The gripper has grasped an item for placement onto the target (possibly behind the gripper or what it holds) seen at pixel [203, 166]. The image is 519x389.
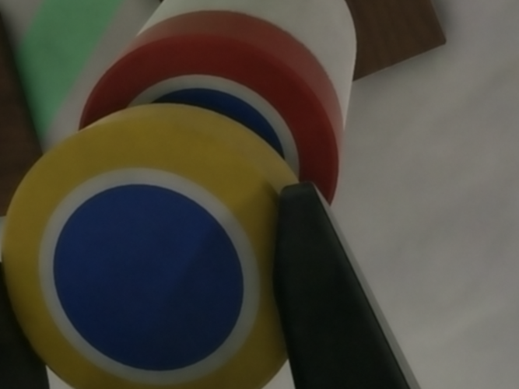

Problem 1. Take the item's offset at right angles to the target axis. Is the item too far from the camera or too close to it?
Too far from the camera, by 4.1 mm.
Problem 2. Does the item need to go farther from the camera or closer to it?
Closer to the camera, by 4.1 mm.
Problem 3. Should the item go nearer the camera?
Yes
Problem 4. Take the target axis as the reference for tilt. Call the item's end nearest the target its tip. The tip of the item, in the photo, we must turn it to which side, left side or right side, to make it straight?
left
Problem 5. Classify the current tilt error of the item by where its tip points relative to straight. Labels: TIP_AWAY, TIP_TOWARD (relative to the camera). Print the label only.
TIP_AWAY
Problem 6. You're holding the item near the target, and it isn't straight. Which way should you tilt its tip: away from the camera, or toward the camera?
toward
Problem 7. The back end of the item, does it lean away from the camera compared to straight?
No
